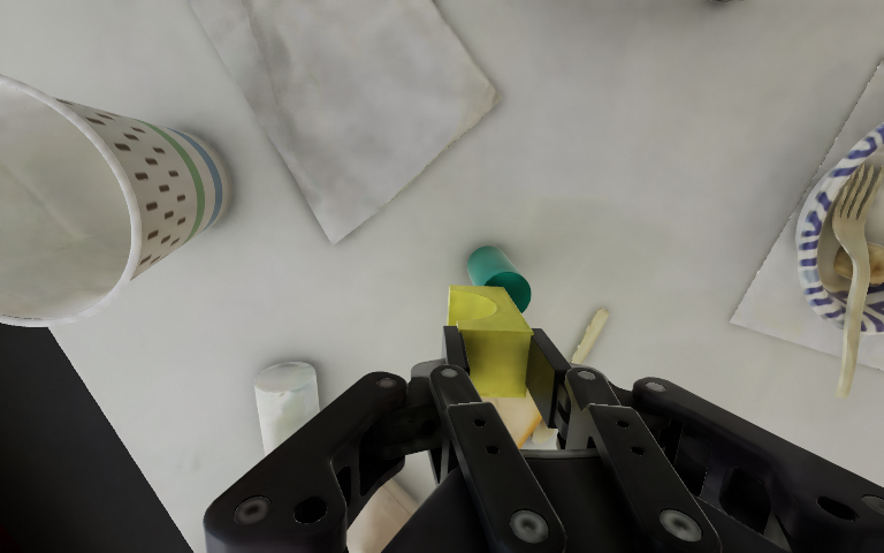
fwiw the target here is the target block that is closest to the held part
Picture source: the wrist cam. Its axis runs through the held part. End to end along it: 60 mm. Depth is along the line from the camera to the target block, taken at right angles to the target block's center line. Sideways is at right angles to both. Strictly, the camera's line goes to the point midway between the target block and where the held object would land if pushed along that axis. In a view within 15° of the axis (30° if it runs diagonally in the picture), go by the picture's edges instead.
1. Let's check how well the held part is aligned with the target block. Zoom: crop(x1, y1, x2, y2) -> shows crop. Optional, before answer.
crop(380, 170, 600, 390)
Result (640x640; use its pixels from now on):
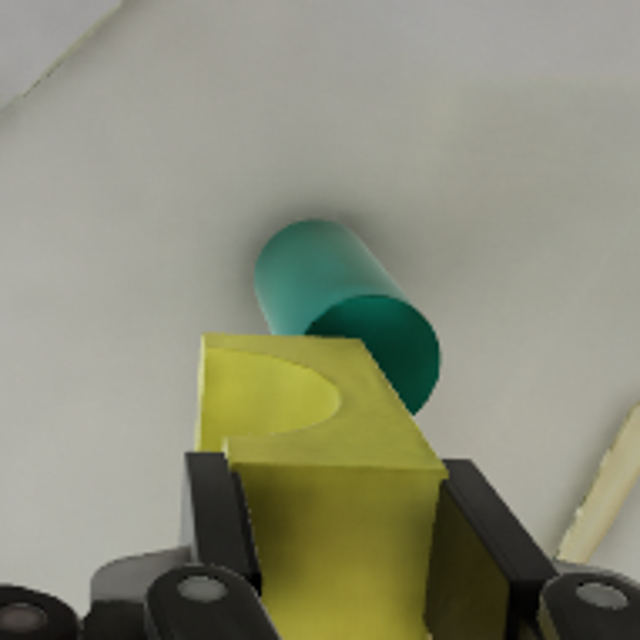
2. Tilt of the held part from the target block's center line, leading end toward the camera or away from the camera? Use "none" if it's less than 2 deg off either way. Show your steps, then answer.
Leading end at x=275, y=409
50 mm back along its center line: x=318, y=531
If it were straight, that would be at x=327, y=544
The difference has a component of 15.7 px toward the camera
At about 6.08 px/mm, that's 15.7 / 6.08 = 2.6 mm
Its rear end leans asin(2.6 / 50) = 3° that way, so its leading end points away from the camera
So: away
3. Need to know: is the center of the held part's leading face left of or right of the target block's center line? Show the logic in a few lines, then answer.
Leading end at x=275, y=409, target block at x=367, y=367
Gap along the axis ≈ 3.6 mm
Pushed straight on, it lands at x=272, y=402
Its miss has a component of 101.0 px left
Scale that way ≈ 5.32 px/mm
Offset = 101.0 / 5.32 = 19.0 mm
So: left
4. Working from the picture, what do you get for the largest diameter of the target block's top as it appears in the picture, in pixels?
151 px
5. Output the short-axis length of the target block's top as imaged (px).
137 px
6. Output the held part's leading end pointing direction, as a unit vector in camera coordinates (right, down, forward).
[-0.05, -0.27, 0.96]
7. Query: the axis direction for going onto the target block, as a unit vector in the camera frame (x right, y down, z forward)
[-0.07, -0.31, 0.95]
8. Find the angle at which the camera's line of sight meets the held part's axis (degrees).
22 deg
